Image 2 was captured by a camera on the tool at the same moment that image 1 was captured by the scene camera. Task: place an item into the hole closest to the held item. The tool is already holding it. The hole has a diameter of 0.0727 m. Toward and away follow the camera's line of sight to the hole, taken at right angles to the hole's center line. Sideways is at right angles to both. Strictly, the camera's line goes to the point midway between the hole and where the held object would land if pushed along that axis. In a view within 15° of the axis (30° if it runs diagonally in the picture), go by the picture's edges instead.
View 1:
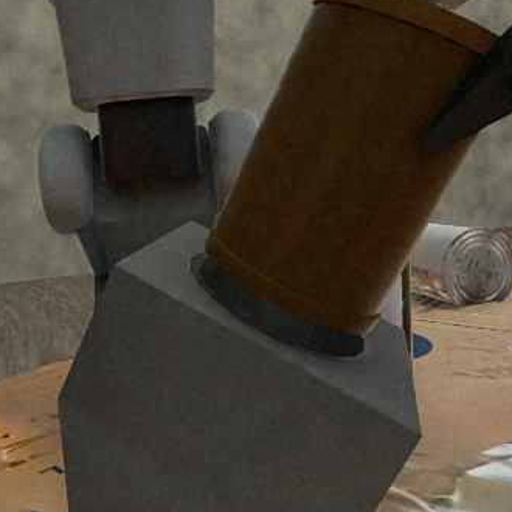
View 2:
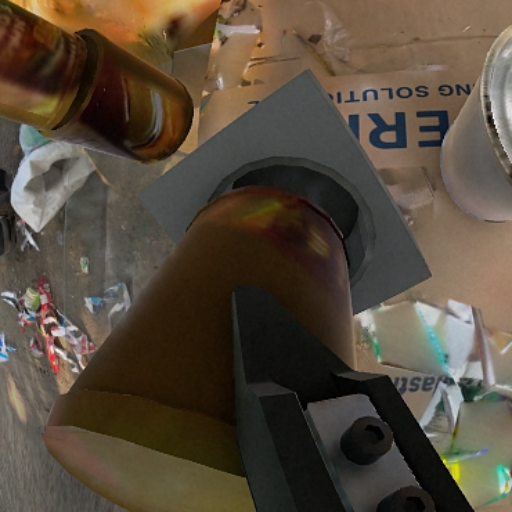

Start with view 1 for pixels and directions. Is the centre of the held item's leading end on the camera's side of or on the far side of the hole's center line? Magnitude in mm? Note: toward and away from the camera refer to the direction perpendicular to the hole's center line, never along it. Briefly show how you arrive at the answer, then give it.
View 1: leading end at (285, 283), hole at (280, 301)
View 2: leading end at (265, 260), hole at (287, 241)
Let g be the gap along the axis, d the offset away from view 1's camera, and s the offset to the right in view 1
s ≈ -1.5 mm
In view 1 it looks 7.1 mm out along the axis: 0.95 g + 0.32 d = 7.1
In view 2 it looks 9.8 mm out along the axis: 0.5 g - 0.59 d + 0.63 s = 9.8
Solving: g = 10.6 mm, d = -9.2 mm
So: Camera's side, 9.2 mm

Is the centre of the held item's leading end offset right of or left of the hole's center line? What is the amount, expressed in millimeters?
Left, 1.5 mm

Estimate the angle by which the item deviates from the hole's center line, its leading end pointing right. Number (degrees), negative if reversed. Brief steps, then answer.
Leading end at (285, 283)
50 mm back along its center line: (344, 168)
If it were straight, that would be at (344, 168)
The difference has a component of 0.8 px left
At about 2.79 px/mm, that's 0.8 / 2.79 = 0.3 mm
Its back end leans asin(0.3 / 50) = 0° that way
So: 0

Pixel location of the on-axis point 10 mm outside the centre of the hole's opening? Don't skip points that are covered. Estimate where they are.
(291, 280)

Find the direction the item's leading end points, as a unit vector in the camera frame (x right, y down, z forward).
[-0.38, 0.89, 0.24]

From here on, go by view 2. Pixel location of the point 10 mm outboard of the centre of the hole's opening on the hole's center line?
(285, 252)

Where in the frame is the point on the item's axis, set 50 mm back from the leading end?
(243, 342)

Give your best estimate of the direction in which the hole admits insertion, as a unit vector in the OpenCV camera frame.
[0.16, -0.33, 0.93]

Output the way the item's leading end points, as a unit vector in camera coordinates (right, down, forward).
[0.15, -0.32, 0.94]

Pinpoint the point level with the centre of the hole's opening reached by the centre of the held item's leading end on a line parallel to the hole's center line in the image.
(269, 247)

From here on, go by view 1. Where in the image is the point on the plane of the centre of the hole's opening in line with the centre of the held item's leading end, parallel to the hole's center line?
(273, 306)

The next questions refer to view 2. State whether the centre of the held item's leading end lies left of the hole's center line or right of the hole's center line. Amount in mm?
Left, 7.4 mm

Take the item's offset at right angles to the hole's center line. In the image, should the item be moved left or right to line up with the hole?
Right
